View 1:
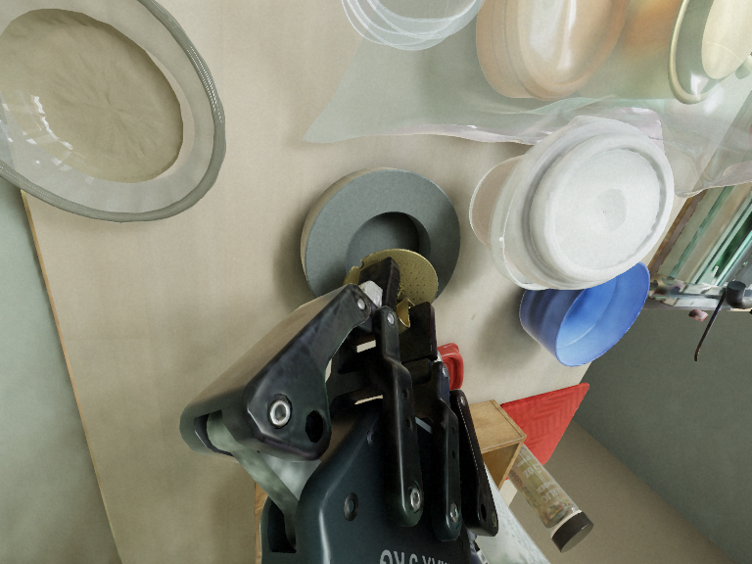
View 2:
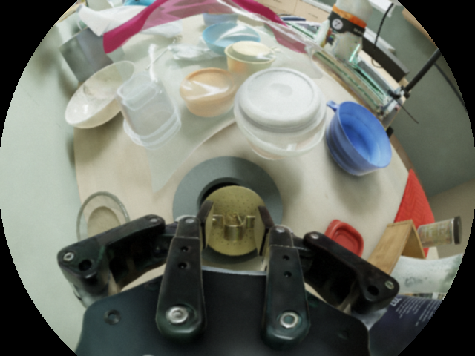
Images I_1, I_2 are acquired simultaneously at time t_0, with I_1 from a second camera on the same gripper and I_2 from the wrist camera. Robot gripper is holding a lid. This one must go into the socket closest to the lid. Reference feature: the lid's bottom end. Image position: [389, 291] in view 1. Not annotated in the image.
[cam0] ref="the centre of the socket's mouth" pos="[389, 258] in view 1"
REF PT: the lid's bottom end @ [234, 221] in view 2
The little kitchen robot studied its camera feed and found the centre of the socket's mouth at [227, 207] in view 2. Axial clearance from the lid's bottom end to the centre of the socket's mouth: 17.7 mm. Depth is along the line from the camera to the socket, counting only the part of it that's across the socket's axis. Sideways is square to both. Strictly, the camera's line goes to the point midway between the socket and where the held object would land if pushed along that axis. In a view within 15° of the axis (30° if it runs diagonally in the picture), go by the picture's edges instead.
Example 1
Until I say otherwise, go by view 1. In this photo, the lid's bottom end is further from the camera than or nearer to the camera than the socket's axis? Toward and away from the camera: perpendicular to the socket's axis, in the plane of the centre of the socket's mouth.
Further

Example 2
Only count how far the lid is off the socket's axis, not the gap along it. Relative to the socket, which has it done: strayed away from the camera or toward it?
away

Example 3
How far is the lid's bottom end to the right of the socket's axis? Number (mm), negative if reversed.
-14.4

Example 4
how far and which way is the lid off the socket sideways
14.4 mm left

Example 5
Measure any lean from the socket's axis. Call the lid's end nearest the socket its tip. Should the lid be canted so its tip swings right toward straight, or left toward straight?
Left

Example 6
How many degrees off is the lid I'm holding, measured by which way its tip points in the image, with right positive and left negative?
14°
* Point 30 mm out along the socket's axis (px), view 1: [410, 277]
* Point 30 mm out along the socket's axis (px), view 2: [228, 201]
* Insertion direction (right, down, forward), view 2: [-0.07, 0.33, 0.94]
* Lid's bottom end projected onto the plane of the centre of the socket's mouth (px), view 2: [233, 223]
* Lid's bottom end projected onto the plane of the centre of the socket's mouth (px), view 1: [379, 279]

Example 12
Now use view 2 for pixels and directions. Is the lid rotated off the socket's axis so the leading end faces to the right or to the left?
Right

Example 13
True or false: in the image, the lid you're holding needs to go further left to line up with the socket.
True

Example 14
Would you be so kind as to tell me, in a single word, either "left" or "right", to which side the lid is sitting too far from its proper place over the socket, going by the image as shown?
right
